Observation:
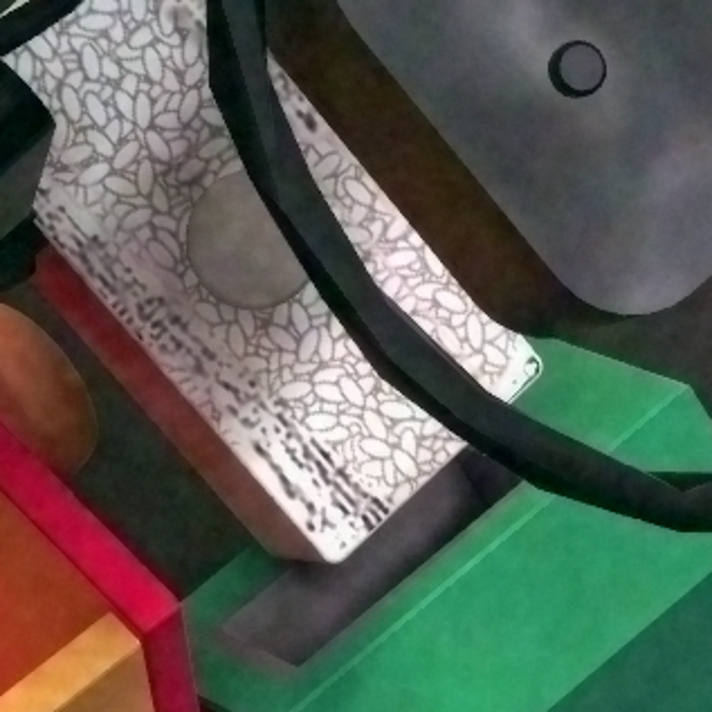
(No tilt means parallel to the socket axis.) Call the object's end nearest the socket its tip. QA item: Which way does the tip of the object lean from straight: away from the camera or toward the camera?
The tip leans 10° toward the camera.
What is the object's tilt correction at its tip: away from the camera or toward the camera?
The tip needs 10° away from the camera.
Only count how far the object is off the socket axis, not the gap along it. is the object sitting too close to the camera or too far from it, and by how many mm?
too far from the camera, 3.7 mm
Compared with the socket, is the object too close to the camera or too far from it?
Too far
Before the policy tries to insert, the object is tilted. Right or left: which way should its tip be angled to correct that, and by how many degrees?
Left, 7 degrees
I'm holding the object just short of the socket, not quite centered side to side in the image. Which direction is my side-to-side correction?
Leftward.
